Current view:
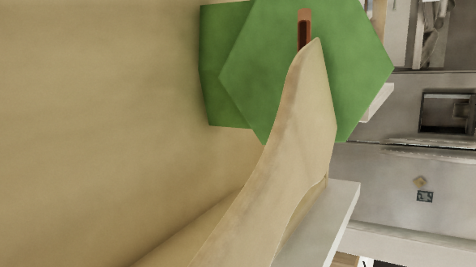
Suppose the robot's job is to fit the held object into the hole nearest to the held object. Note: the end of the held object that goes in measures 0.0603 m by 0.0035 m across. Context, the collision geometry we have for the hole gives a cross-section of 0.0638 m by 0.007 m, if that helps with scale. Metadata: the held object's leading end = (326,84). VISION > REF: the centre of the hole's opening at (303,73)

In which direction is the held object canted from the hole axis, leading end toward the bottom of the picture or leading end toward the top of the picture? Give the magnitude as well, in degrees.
Up, 7 degrees

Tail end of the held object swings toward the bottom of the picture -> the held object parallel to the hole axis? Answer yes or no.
No

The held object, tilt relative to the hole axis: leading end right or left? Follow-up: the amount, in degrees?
Right, 17 degrees

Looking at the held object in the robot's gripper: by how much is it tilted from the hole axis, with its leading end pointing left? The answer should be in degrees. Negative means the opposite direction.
-17

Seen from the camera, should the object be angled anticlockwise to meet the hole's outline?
No

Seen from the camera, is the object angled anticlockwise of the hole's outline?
Yes

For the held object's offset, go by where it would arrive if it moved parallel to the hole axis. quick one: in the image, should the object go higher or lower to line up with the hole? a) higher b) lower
a

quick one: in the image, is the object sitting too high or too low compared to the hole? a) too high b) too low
b

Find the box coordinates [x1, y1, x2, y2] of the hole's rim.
[298, 19, 310, 121]

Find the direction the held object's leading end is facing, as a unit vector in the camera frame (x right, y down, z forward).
[0.39, -0.41, 0.82]

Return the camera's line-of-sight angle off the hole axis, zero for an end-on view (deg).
11 degrees

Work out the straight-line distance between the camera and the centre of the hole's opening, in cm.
23.9 cm

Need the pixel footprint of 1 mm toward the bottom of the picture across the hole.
1.6

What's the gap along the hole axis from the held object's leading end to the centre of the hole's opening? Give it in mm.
Can't tell exactly from nearly end-on: about 0 to 21 mm. A side view would help.

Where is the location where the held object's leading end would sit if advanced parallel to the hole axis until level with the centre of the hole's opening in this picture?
(325,82)

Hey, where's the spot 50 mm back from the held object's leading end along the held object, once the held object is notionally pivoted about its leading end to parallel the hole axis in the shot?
(345,100)
